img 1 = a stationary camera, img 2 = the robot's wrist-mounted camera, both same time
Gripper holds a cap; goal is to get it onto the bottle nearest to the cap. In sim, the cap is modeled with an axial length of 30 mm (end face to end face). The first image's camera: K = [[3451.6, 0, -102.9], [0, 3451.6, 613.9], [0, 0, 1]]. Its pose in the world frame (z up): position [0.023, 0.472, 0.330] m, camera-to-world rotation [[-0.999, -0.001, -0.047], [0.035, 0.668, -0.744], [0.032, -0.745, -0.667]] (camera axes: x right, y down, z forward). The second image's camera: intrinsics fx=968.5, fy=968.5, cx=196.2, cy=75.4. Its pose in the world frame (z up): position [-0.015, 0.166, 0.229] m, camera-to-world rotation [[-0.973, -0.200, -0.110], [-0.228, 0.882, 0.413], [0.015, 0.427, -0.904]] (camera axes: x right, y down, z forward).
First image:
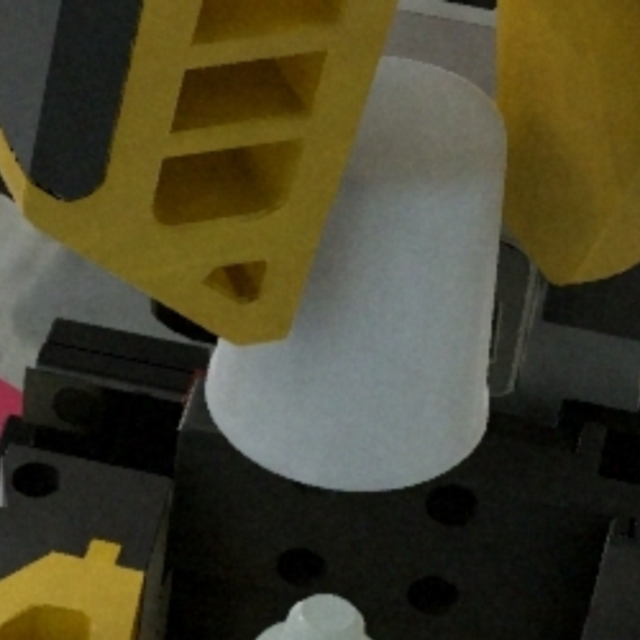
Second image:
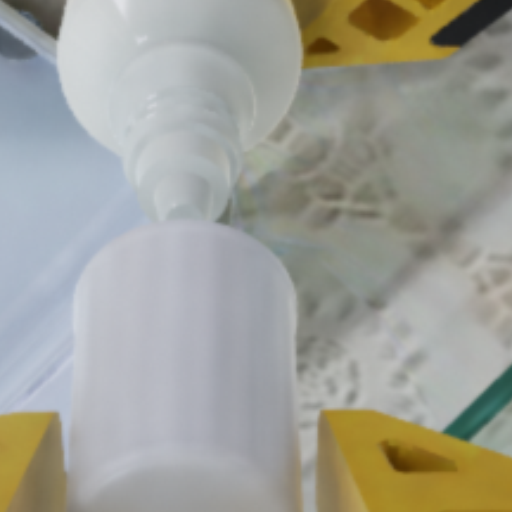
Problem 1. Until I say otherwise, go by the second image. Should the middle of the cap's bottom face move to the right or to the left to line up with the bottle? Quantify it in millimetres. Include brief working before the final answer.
Leading end at (185, 309), bottle at (184, 220)
Gap along the axis ≈ 22.1 mm
Pushed straight on, it lands at (184, 201)
Its miss has a component of 0.2 px to the right
Scale that way ≈ 7.53 px/mm
Offset = 0.2 / 7.53 = 0.0 mm
=> 0.0 mm

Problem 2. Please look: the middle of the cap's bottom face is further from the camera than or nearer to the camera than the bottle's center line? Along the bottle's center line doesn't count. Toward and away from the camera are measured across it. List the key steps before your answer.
The second image: leading end at (185, 309), bottle at (184, 220)
The first image: leading end at (345, 403), bottle at (327, 612)
Let g be the gap along the axis, d the offset away from the second image's camera, and s the offset to the right in the second image
s ≈ 0.0 mm
In the second image it looks 9.9 mm out along the axis: 0.56 g + 0.83 d = 9.9
In the first image it looks 18.4 mm out along the axis: 0.75 g - 0.59 d + 0.29 s = 18.4
Solving: g = 22.2 mm, d = -3.0 mm
=> Nearer

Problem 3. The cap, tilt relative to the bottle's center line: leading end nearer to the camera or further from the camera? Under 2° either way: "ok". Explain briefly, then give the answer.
Leading end at (185, 309)
20 mm back along its center line: (184, 448)
If it were straight, that would be at (185, 448)
The difference has a component of 0.2 px further from the camera
At about 7.98 px/mm, that's 0.2 / 7.98 = 0.0 mm
Its rear end leans asin(0.0 / 20) = 0° that way
=> ok
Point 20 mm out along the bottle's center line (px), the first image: (354, 442)
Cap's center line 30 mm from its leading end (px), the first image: (386, 118)
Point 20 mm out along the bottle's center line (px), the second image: (184, 317)
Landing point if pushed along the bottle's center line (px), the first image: (317, 591)

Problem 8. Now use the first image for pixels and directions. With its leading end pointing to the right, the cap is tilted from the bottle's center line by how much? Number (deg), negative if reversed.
0

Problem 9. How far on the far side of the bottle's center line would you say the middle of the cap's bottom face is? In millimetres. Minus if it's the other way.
2.6
